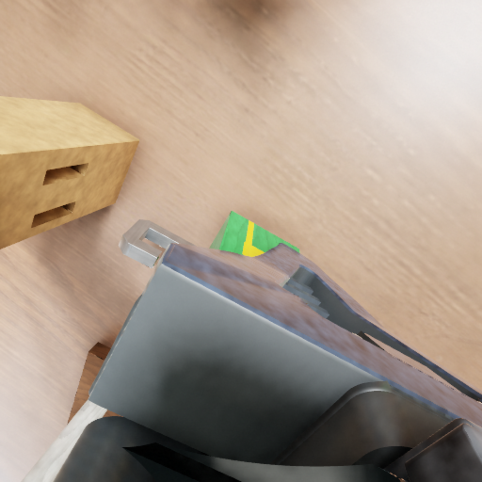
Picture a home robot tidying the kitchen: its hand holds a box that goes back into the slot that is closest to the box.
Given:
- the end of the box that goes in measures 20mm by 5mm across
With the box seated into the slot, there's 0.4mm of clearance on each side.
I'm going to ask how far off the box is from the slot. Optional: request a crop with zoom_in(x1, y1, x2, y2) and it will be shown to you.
zoom_in(30, 90, 260, 320)
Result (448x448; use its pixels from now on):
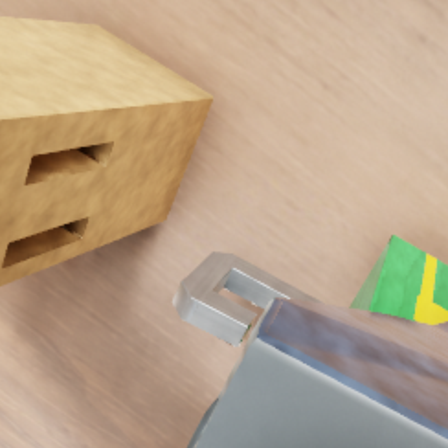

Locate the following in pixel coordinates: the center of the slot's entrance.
(72, 161)

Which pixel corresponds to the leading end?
(192, 275)

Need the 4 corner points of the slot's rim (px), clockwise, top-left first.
(32, 155), (114, 141), (106, 166), (23, 185)

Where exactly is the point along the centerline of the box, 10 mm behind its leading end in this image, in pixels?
(243, 302)

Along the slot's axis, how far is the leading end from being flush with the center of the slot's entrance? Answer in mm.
29.3 mm

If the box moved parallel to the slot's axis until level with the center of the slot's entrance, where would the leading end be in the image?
(53, 189)

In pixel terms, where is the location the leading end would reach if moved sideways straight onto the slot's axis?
(211, 247)

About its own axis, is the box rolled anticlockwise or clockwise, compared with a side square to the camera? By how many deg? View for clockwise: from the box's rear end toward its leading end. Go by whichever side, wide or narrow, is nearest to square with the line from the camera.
32° anticlockwise

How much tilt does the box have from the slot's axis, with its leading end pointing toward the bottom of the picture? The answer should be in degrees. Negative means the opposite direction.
4

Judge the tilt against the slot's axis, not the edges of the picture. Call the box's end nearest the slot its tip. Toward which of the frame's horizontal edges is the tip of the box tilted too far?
Toward the bottom edge

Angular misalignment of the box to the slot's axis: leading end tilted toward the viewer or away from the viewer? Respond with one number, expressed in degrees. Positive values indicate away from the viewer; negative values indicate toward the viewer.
-8

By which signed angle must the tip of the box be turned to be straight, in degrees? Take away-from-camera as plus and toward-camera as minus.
+8°
